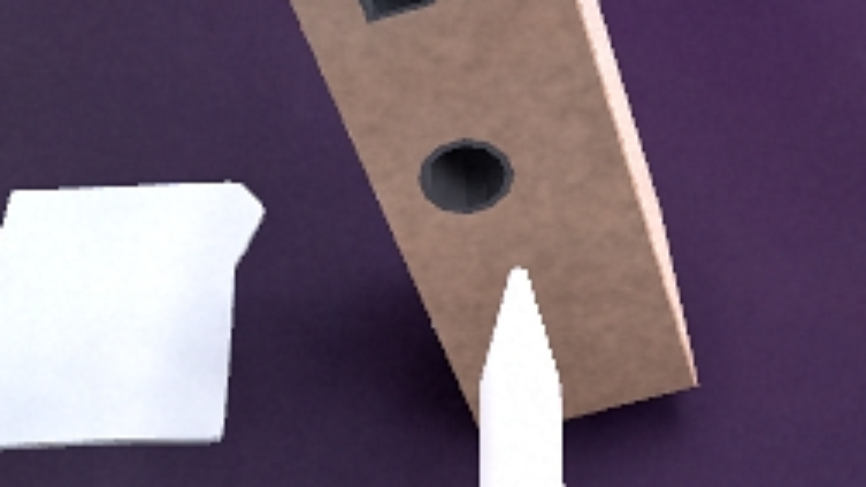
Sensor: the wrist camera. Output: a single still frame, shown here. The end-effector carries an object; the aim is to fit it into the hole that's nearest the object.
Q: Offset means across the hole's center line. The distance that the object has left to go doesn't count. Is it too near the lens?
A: Yes

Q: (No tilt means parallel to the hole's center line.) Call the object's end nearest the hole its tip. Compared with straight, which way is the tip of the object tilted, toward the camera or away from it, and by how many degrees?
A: Toward the camera, 13°

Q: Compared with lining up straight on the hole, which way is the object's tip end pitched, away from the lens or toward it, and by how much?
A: Toward the lens, 13°

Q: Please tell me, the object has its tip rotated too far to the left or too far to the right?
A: Too far to the right.

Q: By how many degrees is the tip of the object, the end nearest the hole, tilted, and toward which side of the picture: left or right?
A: 5° to the right

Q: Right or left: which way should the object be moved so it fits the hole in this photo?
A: left

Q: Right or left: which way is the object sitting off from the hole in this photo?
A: right
